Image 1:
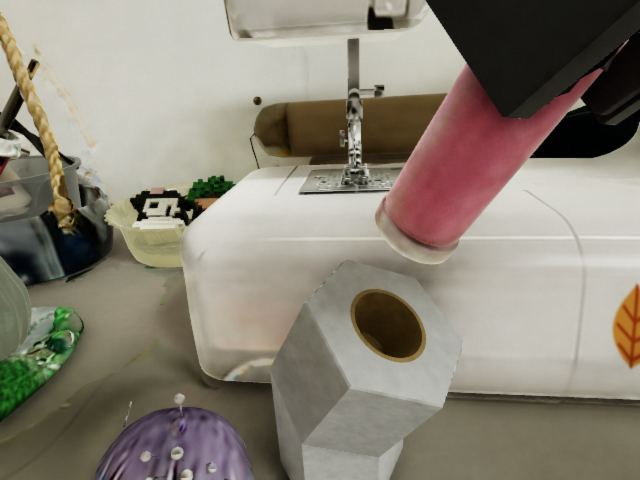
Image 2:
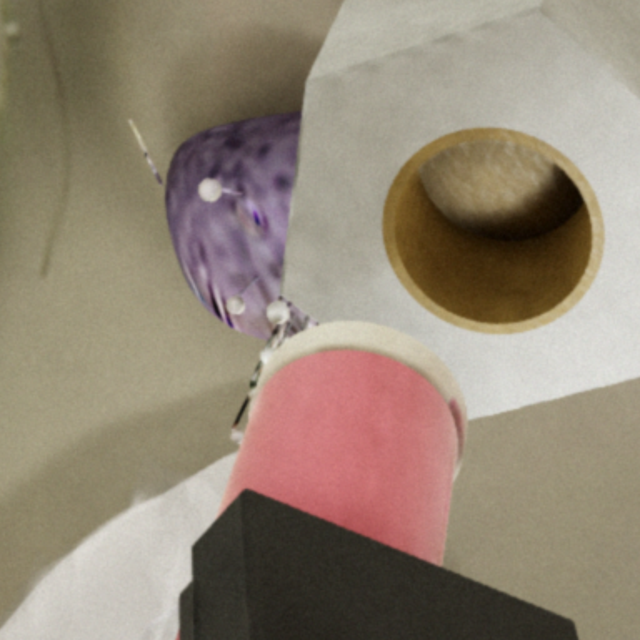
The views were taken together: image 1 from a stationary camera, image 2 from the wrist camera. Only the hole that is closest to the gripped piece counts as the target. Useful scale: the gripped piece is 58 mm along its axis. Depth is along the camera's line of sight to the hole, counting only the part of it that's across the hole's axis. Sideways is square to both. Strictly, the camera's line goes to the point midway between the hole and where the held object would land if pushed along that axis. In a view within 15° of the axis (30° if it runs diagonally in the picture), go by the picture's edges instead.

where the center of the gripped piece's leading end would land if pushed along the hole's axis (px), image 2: (404, 252)
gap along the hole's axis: 33.9 mm
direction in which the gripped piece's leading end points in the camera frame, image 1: [-0.34, 0.67, 0.66]
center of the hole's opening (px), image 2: (493, 235)
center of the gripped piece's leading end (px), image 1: (412, 232)
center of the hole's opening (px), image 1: (388, 323)
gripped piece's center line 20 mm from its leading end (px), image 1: (459, 166)
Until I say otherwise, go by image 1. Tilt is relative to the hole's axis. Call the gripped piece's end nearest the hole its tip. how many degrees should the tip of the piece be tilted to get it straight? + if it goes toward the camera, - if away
+2°
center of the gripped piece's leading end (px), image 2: (362, 411)
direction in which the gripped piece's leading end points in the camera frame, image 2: [0.07, -0.59, 0.80]
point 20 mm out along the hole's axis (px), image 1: (422, 281)
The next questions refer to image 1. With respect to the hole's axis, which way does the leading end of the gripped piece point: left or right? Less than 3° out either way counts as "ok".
ok
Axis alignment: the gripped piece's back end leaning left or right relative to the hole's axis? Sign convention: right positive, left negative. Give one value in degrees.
1
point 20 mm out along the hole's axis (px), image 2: (478, 321)
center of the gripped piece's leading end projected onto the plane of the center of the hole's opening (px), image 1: (356, 312)
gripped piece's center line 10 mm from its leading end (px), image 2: (348, 472)
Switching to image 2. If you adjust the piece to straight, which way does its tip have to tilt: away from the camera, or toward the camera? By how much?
Away from the camera, 2 degrees
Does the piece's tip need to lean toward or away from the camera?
It needs to lean away from the camera.
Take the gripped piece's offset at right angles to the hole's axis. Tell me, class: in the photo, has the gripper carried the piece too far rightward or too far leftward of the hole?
It has carried it too far leftward.
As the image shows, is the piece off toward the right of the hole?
No
